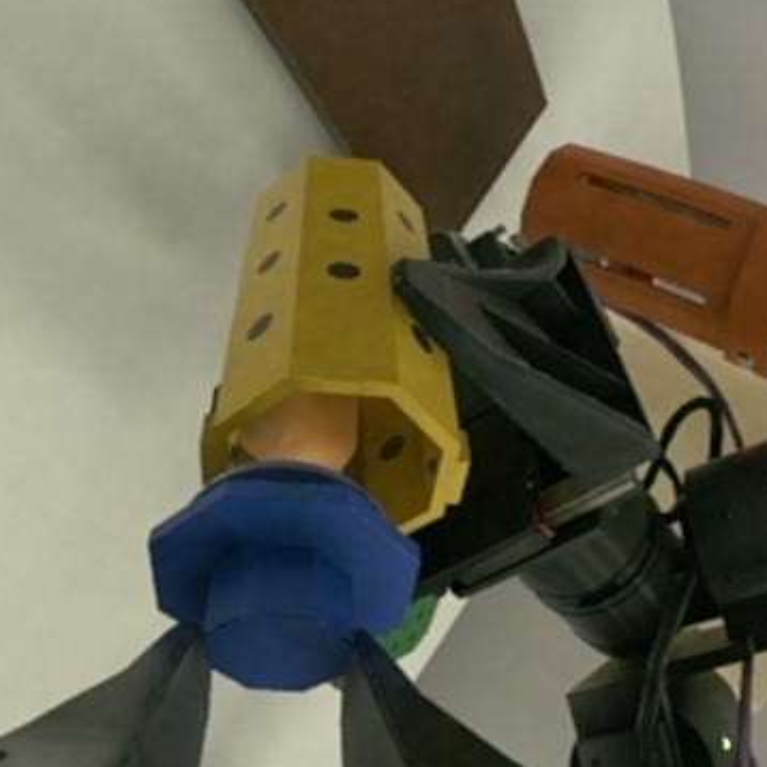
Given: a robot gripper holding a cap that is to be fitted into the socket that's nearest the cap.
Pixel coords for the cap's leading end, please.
(285, 525)
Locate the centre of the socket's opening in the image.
(332, 474)
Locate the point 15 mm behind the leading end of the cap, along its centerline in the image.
(281, 589)
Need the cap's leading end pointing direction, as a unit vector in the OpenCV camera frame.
[0.04, -0.73, 0.68]
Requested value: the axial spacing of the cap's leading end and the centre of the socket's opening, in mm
9
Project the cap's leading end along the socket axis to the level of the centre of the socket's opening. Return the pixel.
(288, 490)
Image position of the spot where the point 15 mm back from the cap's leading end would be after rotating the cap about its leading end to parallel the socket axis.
(281, 589)
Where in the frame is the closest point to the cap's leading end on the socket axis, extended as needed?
(332, 509)
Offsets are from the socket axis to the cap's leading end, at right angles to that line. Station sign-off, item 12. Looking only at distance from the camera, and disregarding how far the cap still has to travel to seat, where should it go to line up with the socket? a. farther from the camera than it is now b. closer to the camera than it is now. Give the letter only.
b
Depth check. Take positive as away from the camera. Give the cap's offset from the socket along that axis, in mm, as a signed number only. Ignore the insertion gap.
+5
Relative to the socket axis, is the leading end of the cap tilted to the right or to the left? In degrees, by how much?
0°
